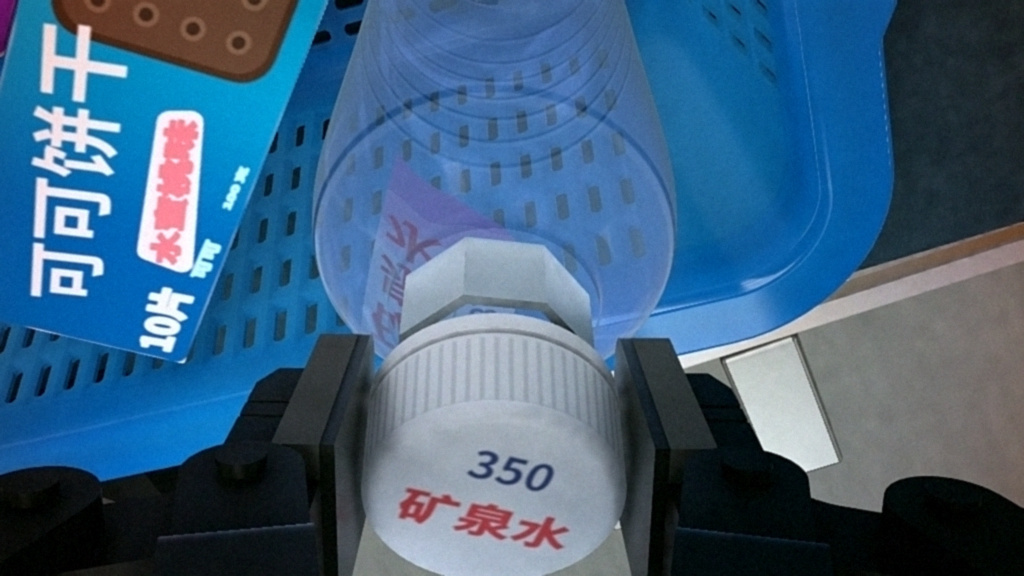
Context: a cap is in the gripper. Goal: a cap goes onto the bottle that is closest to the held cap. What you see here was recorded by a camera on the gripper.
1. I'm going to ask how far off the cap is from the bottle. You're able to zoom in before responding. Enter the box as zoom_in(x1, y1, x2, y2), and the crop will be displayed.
zoom_in(270, 150, 670, 550)
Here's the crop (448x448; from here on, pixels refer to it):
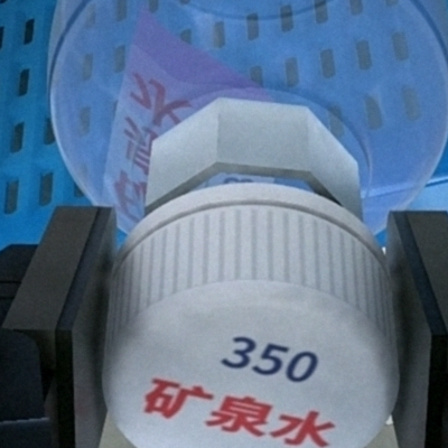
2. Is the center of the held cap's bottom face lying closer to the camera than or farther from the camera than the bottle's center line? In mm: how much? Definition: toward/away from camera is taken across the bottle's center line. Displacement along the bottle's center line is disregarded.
farther, 3 mm
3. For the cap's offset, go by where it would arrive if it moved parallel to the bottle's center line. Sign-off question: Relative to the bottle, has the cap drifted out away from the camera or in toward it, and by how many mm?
Out away from the camera, 3 mm
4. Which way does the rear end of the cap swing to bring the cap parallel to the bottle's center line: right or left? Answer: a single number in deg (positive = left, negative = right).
0.2
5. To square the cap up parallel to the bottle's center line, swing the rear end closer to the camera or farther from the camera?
closer
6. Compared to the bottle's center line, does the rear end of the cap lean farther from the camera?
yes
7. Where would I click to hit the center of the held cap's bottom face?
(250, 286)
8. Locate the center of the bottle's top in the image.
(250, 253)
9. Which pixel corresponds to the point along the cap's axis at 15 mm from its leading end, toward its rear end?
(250, 384)
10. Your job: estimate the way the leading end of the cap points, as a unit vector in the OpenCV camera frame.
[-0.01, -0.63, 0.77]
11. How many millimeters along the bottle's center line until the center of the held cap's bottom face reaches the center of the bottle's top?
2 mm
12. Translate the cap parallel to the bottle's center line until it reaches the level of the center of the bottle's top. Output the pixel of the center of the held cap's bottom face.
(250, 274)
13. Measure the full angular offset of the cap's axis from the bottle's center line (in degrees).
3.5°
